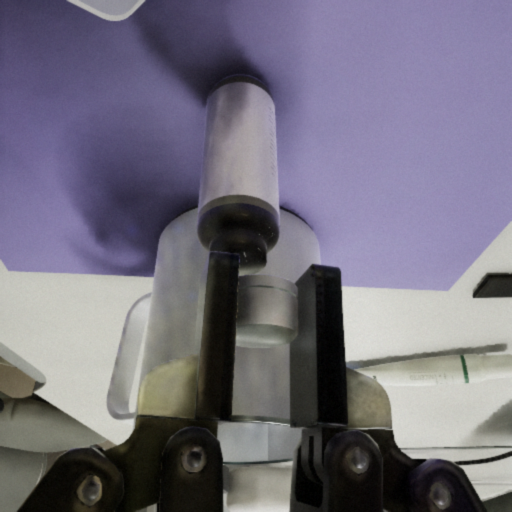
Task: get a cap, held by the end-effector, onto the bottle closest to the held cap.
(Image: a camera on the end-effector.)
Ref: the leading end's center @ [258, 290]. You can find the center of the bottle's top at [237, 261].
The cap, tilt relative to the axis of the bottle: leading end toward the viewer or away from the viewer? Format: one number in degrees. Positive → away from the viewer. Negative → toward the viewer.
-6

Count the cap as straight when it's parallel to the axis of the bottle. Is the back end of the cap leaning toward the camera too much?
No

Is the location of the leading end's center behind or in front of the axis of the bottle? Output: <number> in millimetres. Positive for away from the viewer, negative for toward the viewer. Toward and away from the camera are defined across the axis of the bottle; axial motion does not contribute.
3
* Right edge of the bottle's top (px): [266, 262]
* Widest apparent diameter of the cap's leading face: 79 px
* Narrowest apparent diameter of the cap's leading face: 31 px
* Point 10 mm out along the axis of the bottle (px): [237, 293]
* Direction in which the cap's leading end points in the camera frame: [0.01, -0.89, 0.46]
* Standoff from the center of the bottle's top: 7 mm
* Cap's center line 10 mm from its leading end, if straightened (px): [259, 323]
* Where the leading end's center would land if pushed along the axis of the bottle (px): [258, 268]
